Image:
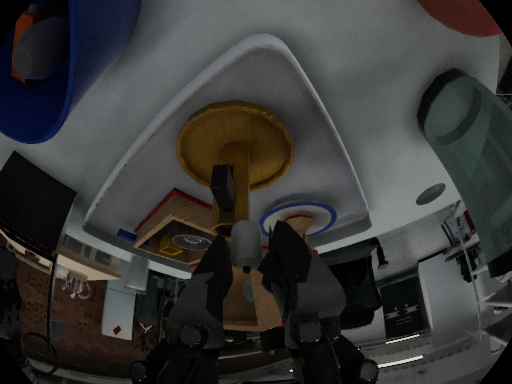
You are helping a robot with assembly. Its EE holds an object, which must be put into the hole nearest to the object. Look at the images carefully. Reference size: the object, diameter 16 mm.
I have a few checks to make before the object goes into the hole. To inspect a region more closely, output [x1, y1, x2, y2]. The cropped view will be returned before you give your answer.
[180, 160, 300, 280]
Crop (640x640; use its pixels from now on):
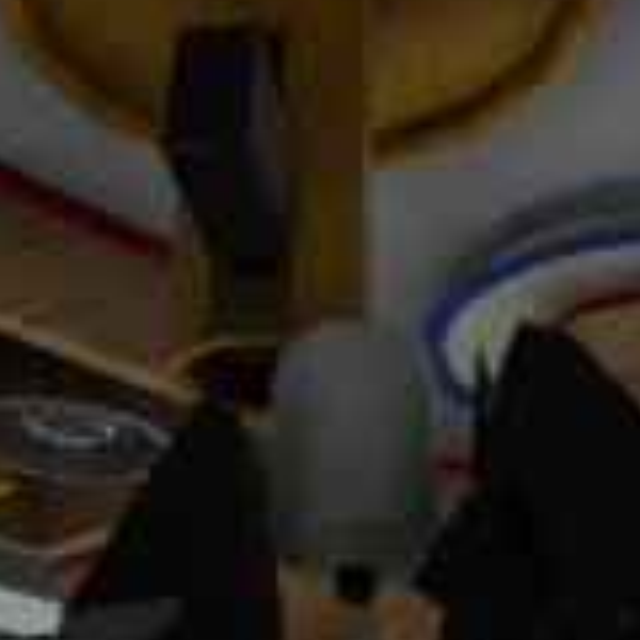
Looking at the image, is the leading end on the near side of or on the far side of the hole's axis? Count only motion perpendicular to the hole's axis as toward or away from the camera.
Near side
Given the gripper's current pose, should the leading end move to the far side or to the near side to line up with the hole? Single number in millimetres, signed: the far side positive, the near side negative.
11.4
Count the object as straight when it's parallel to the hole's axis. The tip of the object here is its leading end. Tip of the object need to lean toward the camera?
Yes
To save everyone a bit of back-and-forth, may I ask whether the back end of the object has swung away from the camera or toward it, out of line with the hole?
Toward
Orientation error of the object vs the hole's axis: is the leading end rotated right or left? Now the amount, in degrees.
Right, 1°
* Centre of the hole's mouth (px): [268, 383]
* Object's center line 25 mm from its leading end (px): [355, 580]
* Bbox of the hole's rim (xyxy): [184, 346, 351, 415]
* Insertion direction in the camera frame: [-0.02, -0.81, 0.59]
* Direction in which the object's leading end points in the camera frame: [-0.02, -0.76, 0.65]
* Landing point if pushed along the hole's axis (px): [357, 341]
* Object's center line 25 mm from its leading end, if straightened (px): [357, 587]
